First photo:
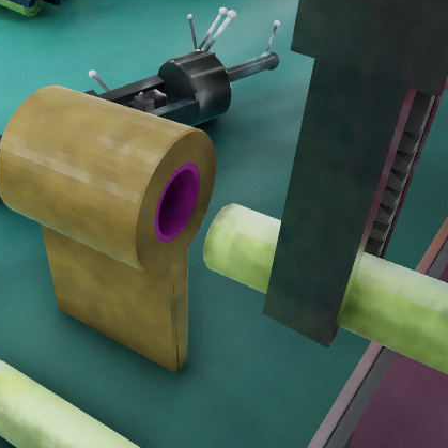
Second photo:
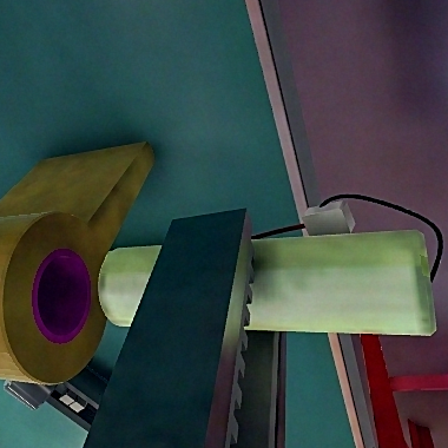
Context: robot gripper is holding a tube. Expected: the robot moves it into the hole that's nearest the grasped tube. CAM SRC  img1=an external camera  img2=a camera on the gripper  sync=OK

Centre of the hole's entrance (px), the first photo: (178, 203)
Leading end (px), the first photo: (217, 234)
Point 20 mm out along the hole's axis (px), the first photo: (265, 237)
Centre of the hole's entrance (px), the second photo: (64, 294)
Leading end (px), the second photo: (116, 286)
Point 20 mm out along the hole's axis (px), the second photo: (154, 295)
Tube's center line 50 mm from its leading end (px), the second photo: (416, 281)
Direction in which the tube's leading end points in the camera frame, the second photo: [-0.87, 0.11, 0.48]
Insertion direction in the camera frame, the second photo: [-0.87, 0.10, 0.49]
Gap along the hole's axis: 10.1 mm
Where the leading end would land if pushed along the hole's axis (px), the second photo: (73, 286)
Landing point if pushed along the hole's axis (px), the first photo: (175, 217)
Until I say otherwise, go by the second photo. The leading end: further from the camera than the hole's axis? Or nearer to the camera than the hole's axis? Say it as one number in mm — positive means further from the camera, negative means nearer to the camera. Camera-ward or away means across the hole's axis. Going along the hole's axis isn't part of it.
3.0
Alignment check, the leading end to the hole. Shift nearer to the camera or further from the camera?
Nearer
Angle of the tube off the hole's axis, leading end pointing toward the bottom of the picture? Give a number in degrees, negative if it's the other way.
1
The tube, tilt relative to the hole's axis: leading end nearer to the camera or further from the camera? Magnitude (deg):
0 degrees
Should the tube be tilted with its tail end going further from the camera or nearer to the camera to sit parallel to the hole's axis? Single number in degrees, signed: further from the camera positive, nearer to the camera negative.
0
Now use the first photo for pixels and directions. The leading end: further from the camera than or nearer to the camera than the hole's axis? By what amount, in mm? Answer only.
Further, 1.5 mm
